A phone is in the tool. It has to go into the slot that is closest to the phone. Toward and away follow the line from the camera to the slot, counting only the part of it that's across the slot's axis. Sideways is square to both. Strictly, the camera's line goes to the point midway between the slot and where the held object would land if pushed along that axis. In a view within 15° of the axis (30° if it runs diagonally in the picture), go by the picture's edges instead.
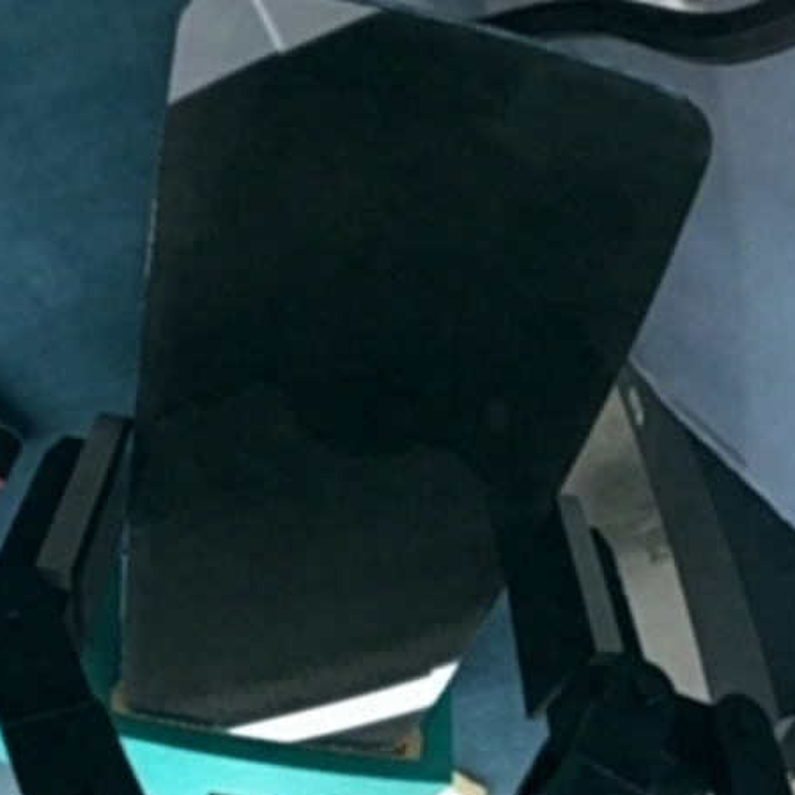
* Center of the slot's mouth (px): (269, 722)
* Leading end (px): (262, 725)
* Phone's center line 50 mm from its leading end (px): (301, 614)
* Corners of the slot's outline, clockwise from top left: (131, 679), (407, 724), (406, 756), (123, 711)
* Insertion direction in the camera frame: [-0.18, 0.74, 0.65]
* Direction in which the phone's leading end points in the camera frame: [-0.18, 0.82, 0.54]
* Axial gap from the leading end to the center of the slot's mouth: 2.4 mm
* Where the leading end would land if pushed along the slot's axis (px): (260, 728)
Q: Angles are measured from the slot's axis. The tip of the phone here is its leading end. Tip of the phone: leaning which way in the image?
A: Right
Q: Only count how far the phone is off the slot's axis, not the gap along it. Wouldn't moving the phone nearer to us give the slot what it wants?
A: No
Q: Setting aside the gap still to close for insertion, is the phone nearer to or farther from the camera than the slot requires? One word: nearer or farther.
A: nearer
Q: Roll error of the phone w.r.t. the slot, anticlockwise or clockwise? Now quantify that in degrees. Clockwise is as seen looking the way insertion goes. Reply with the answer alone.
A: 0°
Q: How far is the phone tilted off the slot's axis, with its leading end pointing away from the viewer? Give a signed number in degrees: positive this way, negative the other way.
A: -7
